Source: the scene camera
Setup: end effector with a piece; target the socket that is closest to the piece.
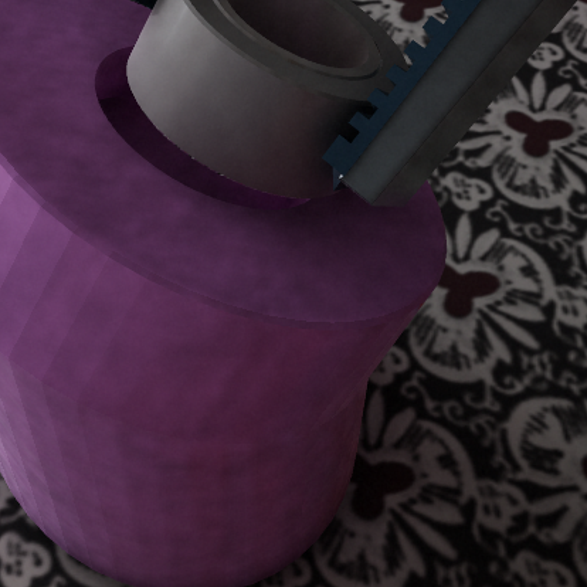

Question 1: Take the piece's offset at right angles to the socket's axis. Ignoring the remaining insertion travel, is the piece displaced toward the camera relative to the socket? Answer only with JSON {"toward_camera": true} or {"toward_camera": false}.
{"toward_camera": true}
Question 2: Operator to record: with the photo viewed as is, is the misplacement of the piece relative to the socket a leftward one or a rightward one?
Rightward
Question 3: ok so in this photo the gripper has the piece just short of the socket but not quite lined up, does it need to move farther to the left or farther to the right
farther to the left
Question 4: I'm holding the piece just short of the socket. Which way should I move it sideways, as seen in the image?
Left.
